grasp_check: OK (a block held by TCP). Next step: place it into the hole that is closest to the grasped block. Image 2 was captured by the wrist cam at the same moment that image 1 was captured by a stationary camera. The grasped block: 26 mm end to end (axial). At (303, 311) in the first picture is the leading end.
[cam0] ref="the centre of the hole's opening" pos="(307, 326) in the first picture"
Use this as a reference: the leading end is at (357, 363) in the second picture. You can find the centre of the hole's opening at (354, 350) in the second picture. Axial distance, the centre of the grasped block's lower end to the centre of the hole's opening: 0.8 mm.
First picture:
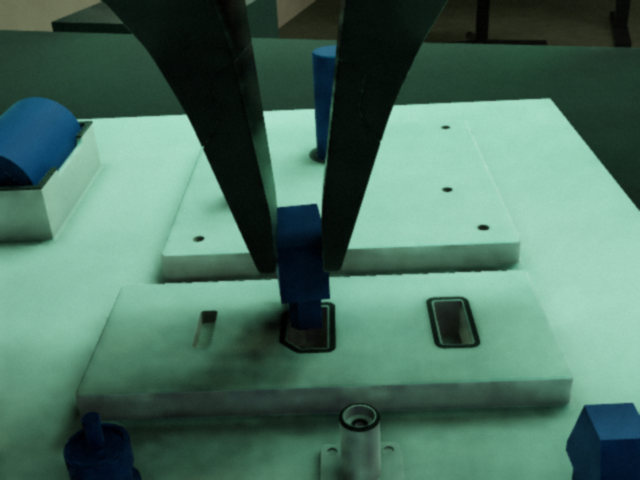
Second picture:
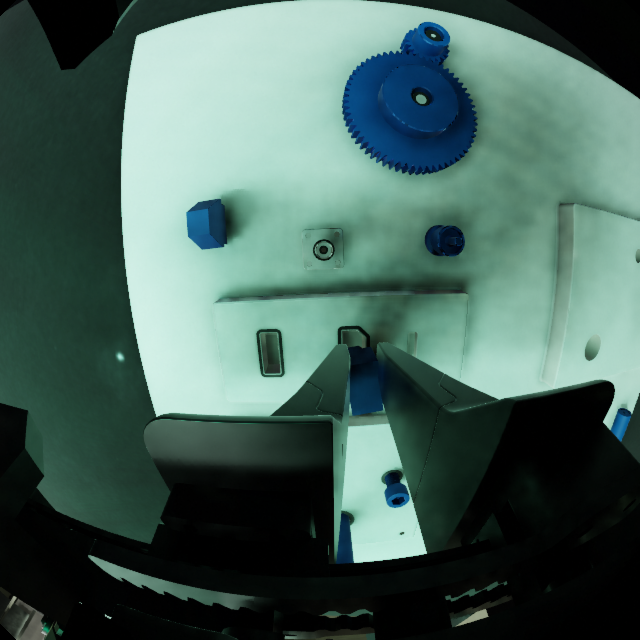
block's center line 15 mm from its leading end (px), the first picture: (300, 263)
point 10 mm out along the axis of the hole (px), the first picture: (305, 293)
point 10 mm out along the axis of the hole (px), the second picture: (356, 358)
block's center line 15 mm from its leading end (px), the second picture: (361, 377)
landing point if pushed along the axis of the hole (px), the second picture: (356, 362)
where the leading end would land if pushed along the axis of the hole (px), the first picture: (303, 313)

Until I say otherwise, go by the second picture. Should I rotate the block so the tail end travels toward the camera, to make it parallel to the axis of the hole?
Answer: no

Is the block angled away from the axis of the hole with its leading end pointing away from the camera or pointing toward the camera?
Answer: away

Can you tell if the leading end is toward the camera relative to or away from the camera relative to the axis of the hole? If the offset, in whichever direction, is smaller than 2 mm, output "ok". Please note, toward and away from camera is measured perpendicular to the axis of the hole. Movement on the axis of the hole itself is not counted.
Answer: away

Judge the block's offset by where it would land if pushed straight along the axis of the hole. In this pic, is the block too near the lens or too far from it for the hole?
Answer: Too far
